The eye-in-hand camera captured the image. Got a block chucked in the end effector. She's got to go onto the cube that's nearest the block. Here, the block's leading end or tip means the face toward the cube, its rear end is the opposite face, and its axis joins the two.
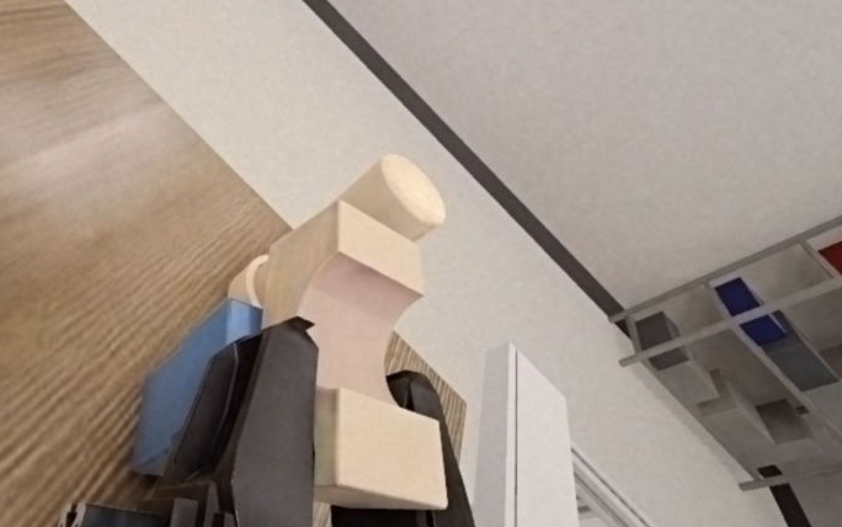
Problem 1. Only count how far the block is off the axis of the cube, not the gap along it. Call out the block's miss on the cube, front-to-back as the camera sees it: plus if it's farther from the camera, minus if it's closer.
+2.3 mm

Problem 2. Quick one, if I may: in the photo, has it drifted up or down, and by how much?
Down, 5.5 mm

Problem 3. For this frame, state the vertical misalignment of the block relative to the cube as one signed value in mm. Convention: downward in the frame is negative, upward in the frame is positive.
-5.5 mm

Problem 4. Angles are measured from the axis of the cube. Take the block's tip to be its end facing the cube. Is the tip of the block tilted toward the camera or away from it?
away

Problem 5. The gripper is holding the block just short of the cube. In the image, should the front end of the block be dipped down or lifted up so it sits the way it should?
down

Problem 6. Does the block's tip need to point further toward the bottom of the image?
Yes

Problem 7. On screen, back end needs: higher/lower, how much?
Higher, 7°
